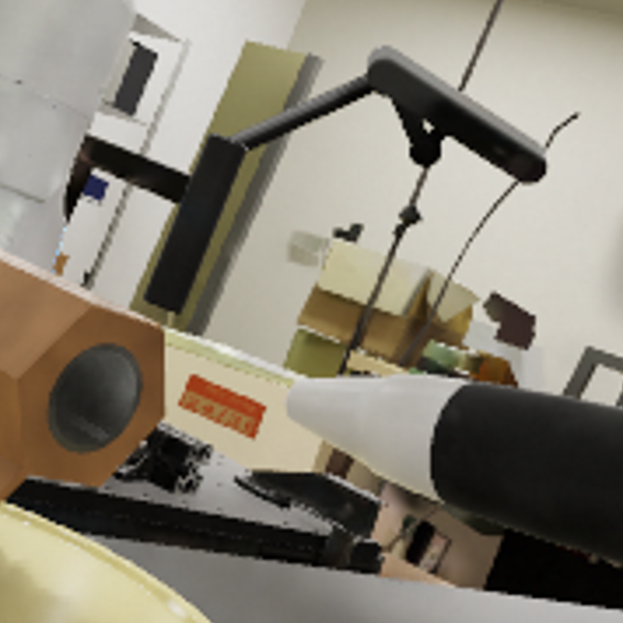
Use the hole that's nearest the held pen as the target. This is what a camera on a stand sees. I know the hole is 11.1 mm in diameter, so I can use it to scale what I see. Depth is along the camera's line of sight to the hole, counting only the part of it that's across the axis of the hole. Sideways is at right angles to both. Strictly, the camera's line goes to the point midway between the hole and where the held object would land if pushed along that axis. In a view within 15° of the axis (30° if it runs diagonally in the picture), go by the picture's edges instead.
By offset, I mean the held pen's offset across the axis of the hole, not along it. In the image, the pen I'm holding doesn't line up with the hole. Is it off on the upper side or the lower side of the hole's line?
upper
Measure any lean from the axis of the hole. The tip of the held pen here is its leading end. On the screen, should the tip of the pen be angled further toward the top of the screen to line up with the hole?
Yes
